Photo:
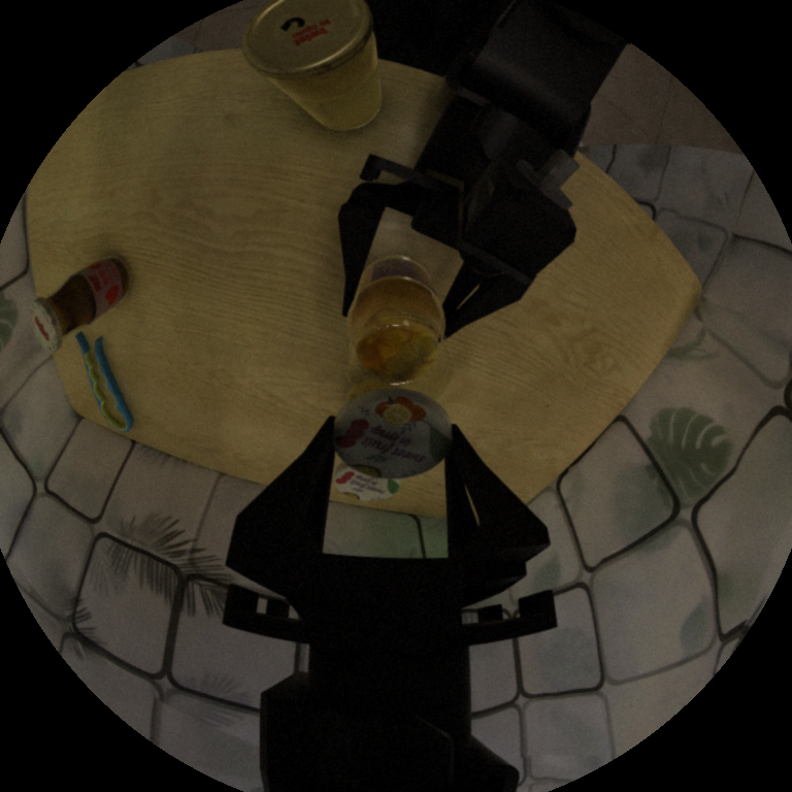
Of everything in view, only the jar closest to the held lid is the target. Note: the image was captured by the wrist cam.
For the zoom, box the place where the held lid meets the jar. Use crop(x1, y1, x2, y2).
crop(270, 220, 560, 510)
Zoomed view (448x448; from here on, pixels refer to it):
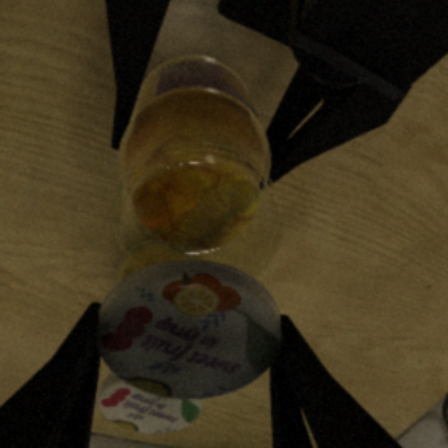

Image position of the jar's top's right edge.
(283, 236)

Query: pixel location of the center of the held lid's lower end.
(188, 330)

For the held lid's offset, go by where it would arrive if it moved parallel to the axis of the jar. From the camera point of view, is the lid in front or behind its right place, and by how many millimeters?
Behind, 26.9 mm

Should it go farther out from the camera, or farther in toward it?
Farther in toward the camera, 26.9 mm.

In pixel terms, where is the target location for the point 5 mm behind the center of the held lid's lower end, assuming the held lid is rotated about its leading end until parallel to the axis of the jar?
(189, 341)

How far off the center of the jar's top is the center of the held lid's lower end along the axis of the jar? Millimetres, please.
13.9 mm

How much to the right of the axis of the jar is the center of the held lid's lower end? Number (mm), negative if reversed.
-3.1

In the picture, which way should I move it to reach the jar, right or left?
right

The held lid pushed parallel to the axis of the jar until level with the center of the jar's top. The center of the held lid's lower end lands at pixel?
(188, 300)

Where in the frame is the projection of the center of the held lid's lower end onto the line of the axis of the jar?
(197, 265)

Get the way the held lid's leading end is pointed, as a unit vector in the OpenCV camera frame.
[-0.01, -0.64, 0.77]

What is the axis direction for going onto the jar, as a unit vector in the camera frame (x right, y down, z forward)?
[-0.02, -0.64, 0.77]

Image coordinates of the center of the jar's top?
(197, 237)

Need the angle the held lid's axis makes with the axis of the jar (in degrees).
1
